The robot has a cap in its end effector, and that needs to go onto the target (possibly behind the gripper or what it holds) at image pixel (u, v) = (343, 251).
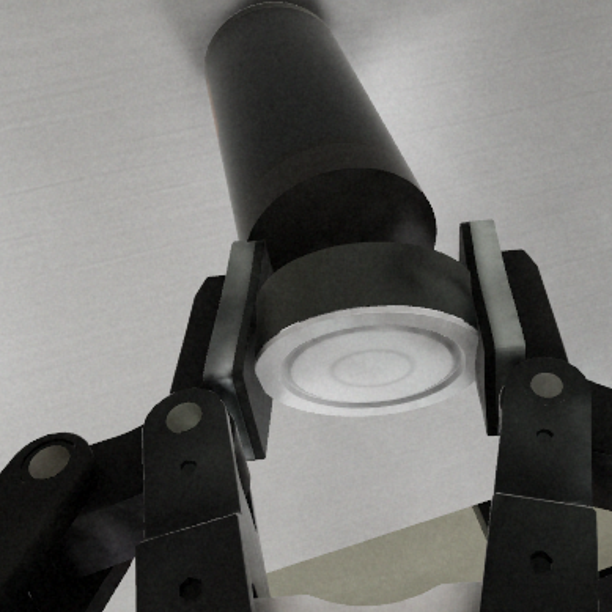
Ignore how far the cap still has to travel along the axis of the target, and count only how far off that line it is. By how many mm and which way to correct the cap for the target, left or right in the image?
0.6 mm left
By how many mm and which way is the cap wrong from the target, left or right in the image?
0.6 mm right
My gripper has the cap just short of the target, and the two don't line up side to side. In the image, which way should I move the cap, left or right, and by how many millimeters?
Left, 0.6 mm
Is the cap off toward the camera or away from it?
toward
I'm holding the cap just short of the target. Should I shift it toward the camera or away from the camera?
I should shift it away from the camera.
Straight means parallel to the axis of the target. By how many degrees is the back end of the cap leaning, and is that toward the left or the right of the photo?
15°, toward the left.
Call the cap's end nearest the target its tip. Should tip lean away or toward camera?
away
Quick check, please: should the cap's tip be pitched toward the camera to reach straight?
No
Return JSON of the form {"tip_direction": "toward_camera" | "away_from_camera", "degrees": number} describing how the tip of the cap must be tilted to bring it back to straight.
{"tip_direction": "away_from_camera", "degrees": 13}
